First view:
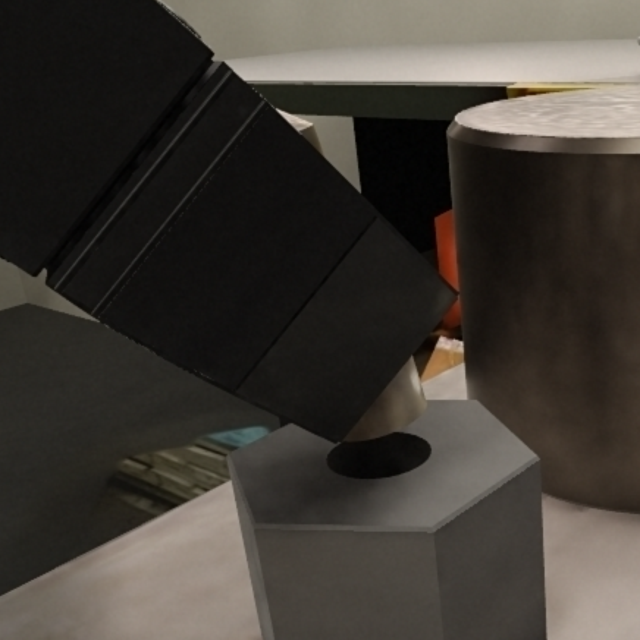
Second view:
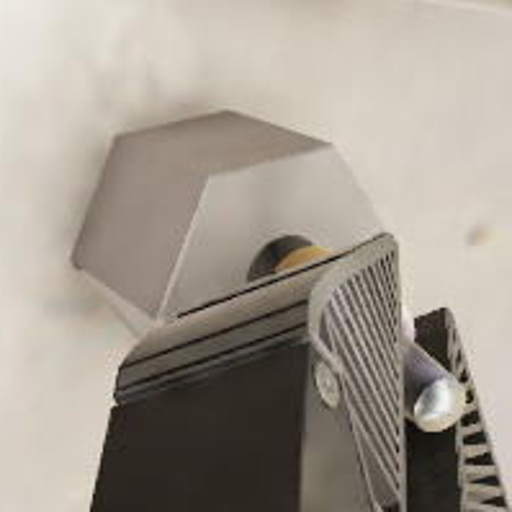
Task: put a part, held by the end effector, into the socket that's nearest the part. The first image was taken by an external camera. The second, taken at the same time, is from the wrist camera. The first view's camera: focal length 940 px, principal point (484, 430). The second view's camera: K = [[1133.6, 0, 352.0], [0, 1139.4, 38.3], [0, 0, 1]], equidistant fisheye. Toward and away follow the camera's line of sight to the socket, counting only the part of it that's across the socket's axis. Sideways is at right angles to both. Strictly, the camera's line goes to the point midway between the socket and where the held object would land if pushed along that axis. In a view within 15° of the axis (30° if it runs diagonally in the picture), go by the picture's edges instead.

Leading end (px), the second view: (308, 289)
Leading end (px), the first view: (377, 416)
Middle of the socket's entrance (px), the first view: (379, 454)
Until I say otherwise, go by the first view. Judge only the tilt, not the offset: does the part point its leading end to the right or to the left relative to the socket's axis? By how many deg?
Right, 11°
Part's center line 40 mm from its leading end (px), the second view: (434, 400)
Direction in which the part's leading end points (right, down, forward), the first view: [0.24, 0.87, 0.43]
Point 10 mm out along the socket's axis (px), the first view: (371, 393)
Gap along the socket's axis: 6.2 mm
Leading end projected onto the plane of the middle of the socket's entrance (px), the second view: (287, 278)
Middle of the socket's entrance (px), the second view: (285, 280)
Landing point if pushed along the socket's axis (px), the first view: (382, 453)
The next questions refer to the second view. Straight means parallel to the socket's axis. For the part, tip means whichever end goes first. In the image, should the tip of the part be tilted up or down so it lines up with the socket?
down
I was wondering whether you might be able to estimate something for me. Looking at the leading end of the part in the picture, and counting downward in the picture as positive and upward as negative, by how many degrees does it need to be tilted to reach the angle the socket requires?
+8°
